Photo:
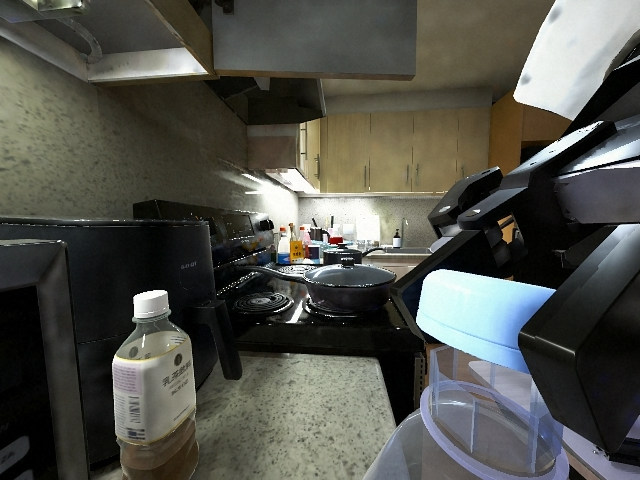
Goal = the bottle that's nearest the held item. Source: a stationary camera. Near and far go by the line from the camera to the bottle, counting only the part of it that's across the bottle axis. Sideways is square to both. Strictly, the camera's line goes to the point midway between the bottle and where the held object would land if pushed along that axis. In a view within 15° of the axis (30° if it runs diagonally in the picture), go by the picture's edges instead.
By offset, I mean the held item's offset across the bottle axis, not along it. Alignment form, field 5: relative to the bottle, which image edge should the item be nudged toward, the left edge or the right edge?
Right edge
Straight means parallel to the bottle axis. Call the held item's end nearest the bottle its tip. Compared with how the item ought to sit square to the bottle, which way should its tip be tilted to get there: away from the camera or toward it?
Away from the camera
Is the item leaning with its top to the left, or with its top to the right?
Top to the right
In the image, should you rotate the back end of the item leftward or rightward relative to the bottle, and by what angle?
Leftward, 5°
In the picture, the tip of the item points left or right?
left
